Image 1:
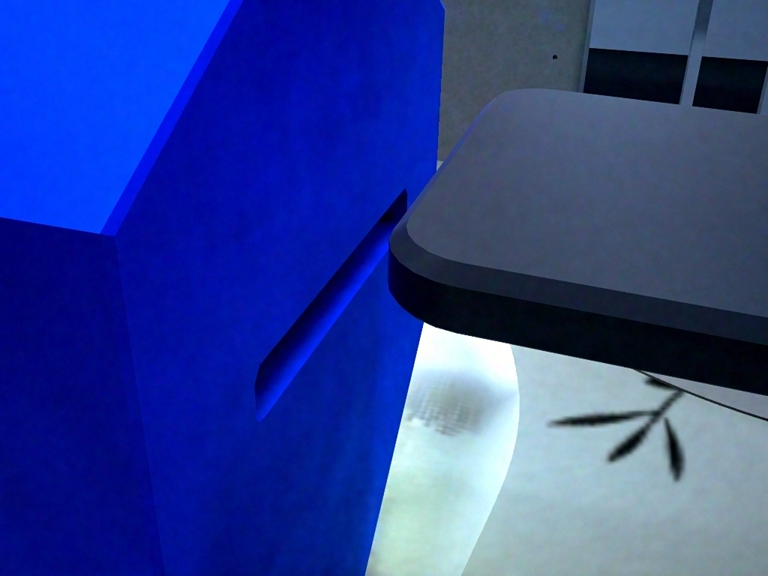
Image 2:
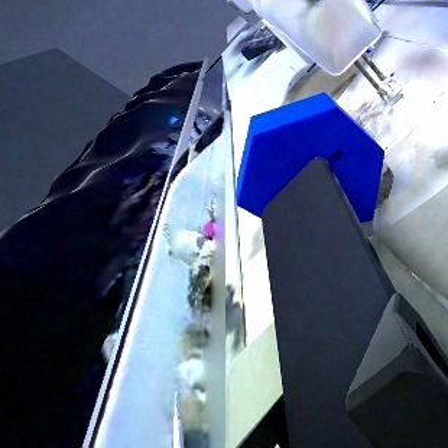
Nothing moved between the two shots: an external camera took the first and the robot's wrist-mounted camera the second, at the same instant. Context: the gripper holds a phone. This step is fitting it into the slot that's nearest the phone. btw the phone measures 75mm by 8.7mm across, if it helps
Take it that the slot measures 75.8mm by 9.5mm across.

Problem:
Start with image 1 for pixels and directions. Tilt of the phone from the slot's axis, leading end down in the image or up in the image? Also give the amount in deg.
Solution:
up, 1.2°
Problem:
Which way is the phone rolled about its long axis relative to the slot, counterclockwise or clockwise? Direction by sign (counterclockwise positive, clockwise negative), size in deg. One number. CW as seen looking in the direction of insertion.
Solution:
1.2
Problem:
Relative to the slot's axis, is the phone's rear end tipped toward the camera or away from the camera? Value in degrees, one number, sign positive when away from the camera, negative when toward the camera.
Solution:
0.3
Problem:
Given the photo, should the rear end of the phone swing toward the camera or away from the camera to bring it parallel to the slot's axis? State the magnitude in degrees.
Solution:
toward, 0.3°
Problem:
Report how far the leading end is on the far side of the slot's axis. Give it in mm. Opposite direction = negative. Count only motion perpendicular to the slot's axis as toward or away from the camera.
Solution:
-18.3
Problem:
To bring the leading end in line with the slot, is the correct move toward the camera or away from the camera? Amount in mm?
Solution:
away, 18.3 mm
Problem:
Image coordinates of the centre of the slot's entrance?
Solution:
(347, 281)
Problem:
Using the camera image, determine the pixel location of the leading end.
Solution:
(445, 172)
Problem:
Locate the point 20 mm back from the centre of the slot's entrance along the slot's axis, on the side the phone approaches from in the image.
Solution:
(455, 300)
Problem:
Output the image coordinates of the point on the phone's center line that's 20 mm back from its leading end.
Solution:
(579, 192)
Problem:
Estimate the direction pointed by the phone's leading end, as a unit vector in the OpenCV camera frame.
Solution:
[-0.95, -0.18, 0.25]
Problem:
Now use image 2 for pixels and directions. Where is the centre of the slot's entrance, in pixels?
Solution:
(313, 178)
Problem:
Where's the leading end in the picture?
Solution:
(291, 183)
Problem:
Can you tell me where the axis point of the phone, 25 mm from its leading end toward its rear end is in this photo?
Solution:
(298, 205)
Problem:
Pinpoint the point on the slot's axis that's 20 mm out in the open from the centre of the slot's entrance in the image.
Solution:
(318, 192)
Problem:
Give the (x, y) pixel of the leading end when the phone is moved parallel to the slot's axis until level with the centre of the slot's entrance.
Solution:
(288, 170)
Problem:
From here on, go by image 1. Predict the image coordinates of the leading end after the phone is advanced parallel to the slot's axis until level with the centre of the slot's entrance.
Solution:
(330, 157)
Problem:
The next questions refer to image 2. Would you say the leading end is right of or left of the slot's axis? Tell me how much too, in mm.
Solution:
left, 19.6 mm
